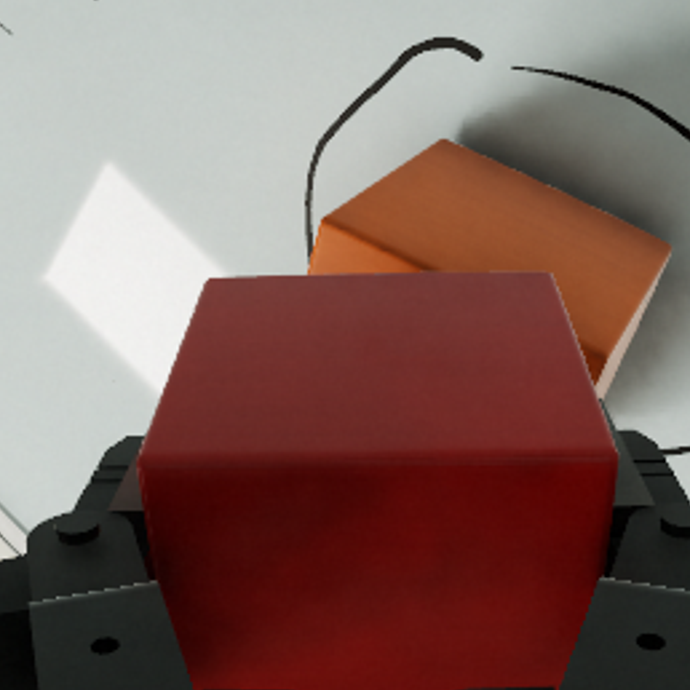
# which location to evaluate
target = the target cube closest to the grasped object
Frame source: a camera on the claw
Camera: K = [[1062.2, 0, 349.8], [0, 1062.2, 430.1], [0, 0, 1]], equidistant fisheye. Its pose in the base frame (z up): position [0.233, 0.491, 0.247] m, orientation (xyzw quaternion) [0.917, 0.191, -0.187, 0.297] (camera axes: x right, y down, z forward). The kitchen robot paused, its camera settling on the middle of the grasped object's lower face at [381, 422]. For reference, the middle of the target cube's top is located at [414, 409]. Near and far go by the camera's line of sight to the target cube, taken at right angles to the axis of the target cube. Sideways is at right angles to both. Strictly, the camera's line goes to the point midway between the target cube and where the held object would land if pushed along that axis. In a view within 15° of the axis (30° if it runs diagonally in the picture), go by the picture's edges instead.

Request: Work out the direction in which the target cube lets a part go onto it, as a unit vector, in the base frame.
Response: [0.00, 0.00, -1.00]
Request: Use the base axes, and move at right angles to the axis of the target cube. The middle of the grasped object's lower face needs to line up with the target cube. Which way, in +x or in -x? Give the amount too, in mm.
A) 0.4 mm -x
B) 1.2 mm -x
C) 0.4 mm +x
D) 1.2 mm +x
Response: D
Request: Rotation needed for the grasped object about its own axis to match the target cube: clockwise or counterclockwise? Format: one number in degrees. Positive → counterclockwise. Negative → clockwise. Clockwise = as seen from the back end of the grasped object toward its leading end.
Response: -18
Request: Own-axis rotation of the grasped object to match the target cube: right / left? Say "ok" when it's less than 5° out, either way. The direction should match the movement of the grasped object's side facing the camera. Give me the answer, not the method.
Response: right
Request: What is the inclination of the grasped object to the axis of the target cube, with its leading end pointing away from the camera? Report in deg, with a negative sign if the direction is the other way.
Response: 16
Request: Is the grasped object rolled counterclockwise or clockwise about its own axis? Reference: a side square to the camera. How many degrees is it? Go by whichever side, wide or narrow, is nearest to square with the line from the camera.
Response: 1° counterclockwise
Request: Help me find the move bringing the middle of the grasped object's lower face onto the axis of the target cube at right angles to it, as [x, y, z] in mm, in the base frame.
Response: [1.2, -4.4, 0.0]
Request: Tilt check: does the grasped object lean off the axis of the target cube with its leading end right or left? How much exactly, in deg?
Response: 20° left
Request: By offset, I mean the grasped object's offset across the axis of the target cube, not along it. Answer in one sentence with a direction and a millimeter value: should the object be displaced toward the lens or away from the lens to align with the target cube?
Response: It should be displaced 3.8 mm away from the lens.
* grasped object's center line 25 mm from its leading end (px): [381, 516]
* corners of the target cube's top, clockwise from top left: [319, 216], [607, 358], [499, 582], [259, 449]
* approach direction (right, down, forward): [0.46, -0.47, 0.75]
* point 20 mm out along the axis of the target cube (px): [359, 470]
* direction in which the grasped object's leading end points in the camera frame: [0.03, -0.51, 0.86]
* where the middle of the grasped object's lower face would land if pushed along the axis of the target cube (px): [416, 385]
